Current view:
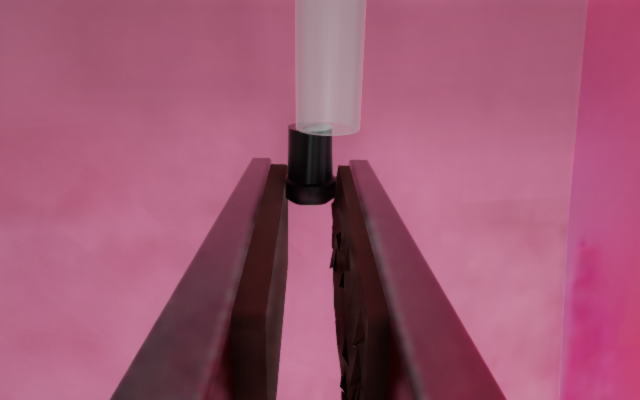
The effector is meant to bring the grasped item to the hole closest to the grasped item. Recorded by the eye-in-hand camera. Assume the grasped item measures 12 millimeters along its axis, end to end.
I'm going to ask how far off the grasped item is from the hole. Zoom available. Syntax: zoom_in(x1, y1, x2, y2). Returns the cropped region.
zoom_in(220, 80, 370, 230)
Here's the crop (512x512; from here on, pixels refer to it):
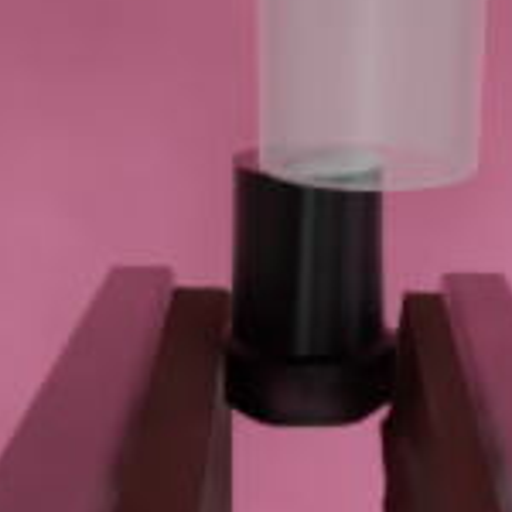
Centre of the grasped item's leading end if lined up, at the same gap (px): [367, 173]
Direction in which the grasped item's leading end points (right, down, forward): [0.01, -0.93, -0.37]
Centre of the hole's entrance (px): [367, 165]
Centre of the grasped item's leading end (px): [307, 159]
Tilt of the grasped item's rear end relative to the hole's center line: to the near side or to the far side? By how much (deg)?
0 degrees
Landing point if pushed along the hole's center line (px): [307, 151]
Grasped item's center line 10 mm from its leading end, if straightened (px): [306, 364]
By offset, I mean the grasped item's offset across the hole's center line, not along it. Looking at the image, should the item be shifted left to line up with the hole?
No
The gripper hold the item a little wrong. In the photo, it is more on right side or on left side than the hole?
Left side
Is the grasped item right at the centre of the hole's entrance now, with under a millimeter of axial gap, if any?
Yes
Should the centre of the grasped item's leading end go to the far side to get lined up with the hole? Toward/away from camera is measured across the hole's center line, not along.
No
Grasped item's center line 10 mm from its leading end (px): [307, 365]
